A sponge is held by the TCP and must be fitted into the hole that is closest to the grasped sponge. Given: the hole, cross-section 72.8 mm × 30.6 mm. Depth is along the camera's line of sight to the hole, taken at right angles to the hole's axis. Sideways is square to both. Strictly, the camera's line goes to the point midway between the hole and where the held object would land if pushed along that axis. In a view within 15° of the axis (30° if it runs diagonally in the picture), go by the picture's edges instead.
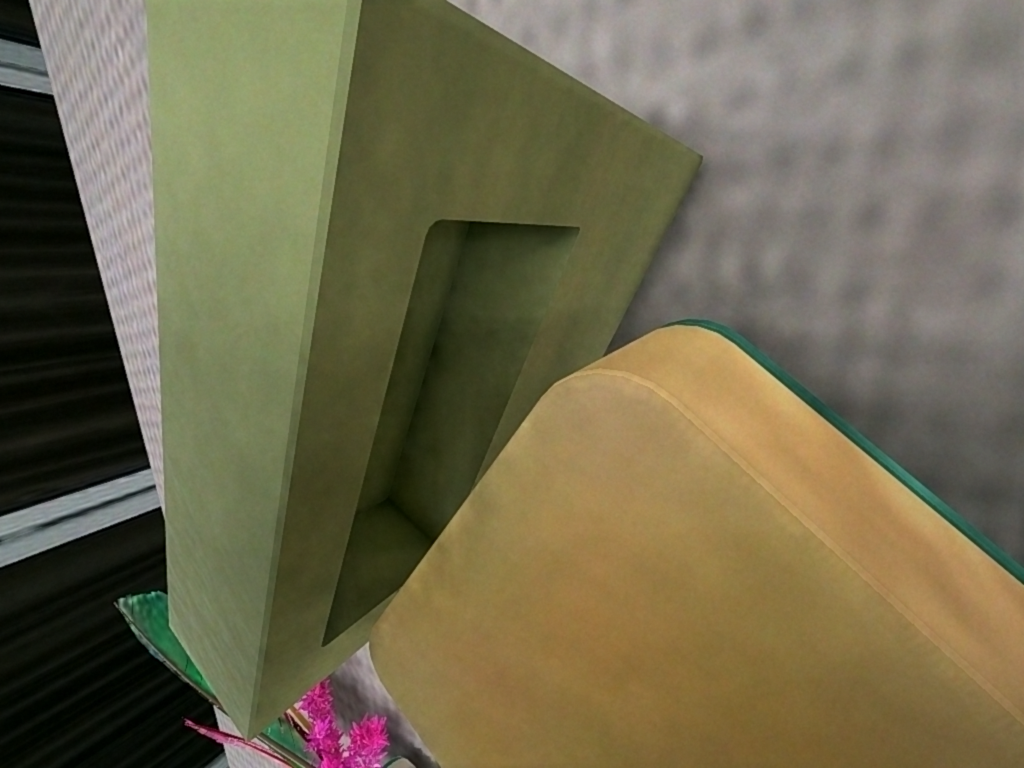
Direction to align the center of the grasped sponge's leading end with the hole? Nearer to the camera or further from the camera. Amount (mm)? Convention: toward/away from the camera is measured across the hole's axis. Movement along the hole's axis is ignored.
nearer, 0.3 mm
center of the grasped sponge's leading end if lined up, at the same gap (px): (492, 498)
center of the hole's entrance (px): (440, 455)
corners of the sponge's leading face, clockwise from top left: (560, 363), (666, 313), (472, 545), (359, 640)
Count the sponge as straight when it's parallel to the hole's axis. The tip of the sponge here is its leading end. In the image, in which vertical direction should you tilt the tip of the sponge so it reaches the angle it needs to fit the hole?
Down
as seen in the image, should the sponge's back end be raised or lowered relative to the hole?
it should be raised.
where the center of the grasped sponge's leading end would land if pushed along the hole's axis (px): (446, 449)
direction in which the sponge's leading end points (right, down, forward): [-0.68, -0.68, 0.27]
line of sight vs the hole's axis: 67°
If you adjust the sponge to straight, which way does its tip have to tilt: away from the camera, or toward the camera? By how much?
Away from the camera, 8 degrees
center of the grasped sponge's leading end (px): (497, 493)
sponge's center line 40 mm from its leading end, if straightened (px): (759, 711)
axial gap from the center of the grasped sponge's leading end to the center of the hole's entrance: 10.7 mm
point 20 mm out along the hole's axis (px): (542, 541)
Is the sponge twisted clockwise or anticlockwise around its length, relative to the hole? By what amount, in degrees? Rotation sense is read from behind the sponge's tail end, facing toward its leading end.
anticlockwise, 2°
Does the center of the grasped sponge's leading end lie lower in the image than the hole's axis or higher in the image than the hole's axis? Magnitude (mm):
higher, 1.1 mm
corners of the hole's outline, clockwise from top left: (430, 218), (581, 226), (445, 552), (319, 650)
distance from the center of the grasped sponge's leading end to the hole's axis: 1.2 mm
